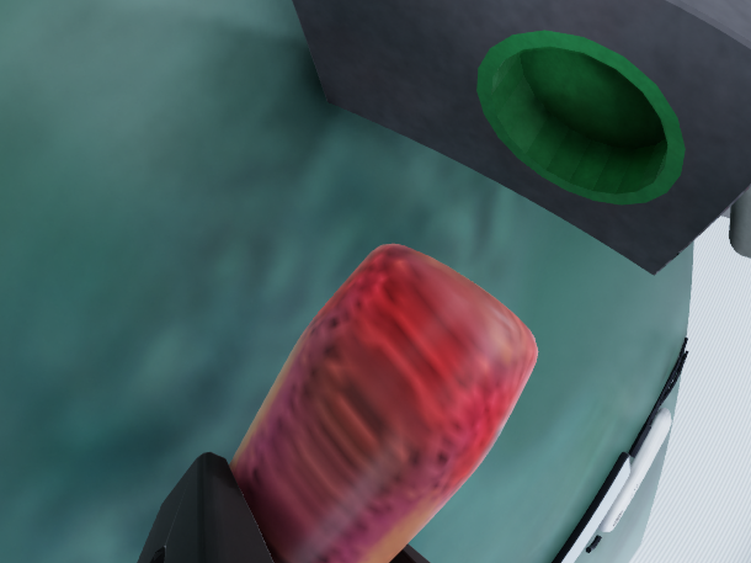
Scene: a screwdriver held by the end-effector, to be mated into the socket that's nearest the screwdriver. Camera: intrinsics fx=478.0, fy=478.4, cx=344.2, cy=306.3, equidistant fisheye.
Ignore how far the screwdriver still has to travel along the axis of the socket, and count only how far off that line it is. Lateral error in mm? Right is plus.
-1.9 mm
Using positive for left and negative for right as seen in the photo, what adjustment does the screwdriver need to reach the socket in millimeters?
-1.9 mm
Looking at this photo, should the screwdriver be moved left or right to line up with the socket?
It should be moved right.
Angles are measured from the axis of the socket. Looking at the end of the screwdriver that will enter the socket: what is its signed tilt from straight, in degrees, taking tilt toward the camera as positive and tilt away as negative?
8°
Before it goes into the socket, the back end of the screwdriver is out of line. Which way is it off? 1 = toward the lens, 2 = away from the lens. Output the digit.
2
